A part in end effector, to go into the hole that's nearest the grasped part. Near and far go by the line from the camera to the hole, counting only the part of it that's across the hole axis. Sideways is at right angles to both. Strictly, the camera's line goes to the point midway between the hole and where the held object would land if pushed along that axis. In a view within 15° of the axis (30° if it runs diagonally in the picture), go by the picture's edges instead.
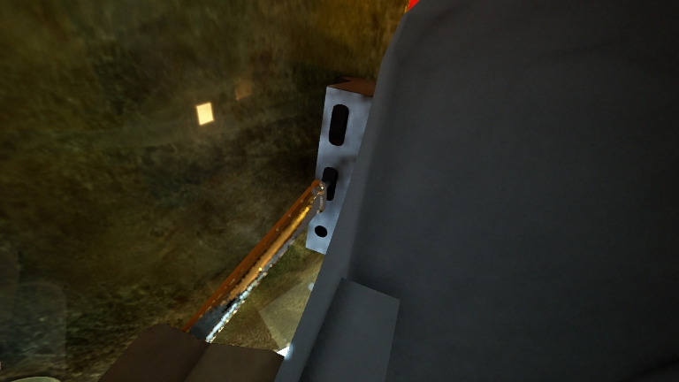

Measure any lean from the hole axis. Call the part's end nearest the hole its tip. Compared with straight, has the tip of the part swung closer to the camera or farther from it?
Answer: closer

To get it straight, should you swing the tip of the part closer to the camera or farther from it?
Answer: farther
